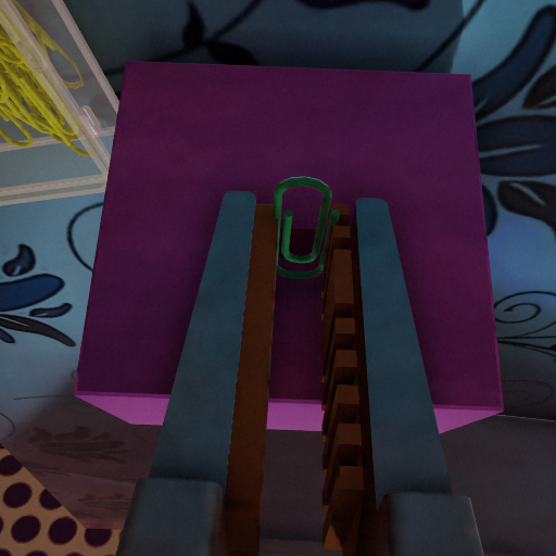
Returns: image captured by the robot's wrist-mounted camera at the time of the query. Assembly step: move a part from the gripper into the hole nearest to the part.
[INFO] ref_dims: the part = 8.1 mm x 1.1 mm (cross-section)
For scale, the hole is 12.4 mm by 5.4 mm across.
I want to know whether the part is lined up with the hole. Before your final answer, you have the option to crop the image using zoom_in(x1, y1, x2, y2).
zoom_in(130, 180, 340, 390)
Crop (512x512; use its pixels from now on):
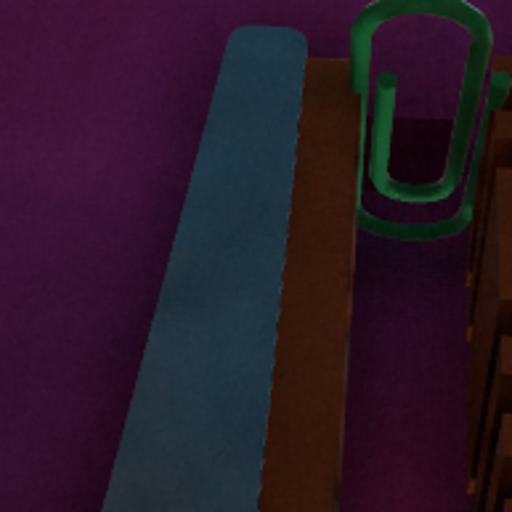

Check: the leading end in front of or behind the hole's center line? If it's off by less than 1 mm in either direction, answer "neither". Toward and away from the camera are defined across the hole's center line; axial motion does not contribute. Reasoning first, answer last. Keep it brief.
Leading end at (406, 235), hole at (370, 153)
Gap along the axis ≈ 1.4 mm
Pushed straight in, it lands at (405, 242)
Its miss has a component of 85.9 px toward the viewer
Scale that way ≈ 14.13 px/mm
Offset = 85.9 / 14.13 = 6.1 mm
Answer: In front

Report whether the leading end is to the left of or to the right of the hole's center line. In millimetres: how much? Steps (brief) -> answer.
Leading end at (406, 235), hole at (370, 153)
Gap along the axis ≈ 1.4 mm
Pushed straight in, it lands at (405, 242)
Its miss has a component of 42.8 px to the right
Scale that way ≈ 15.25 px/mm
Offset = 42.8 / 15.25 = 2.8 mm
Answer: Right, 2.8 mm

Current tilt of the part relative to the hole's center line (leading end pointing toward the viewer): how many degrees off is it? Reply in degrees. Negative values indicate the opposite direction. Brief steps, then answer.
Leading end at (406, 235)
20 mm back along its center line: (427, 92)
If it were straight, that would be at (424, 96)
The difference has a component of 4.4 px away from the viewer
At about 17.76 px/mm, that's 4.4 / 17.76 = 0.2 mm
Its back end leans asin(0.2 / 20) = 1° that way, so its leading end points toward the viewer
Answer: +1

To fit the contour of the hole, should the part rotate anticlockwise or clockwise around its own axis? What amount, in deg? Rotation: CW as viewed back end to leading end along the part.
Anticlockwise, 2°

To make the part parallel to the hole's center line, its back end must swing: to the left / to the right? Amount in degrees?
0°

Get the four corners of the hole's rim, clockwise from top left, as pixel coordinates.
(278, 113), (463, 120), (463, 194), (274, 187)

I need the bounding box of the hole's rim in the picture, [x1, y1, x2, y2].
[274, 113, 463, 194]

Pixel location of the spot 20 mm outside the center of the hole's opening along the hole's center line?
(378, 0)

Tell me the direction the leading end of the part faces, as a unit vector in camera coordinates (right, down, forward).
[-0.03, 0.36, 0.93]

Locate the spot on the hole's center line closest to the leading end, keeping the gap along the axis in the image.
(370, 144)

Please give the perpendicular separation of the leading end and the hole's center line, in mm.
6.7 mm

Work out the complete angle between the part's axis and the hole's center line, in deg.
1°
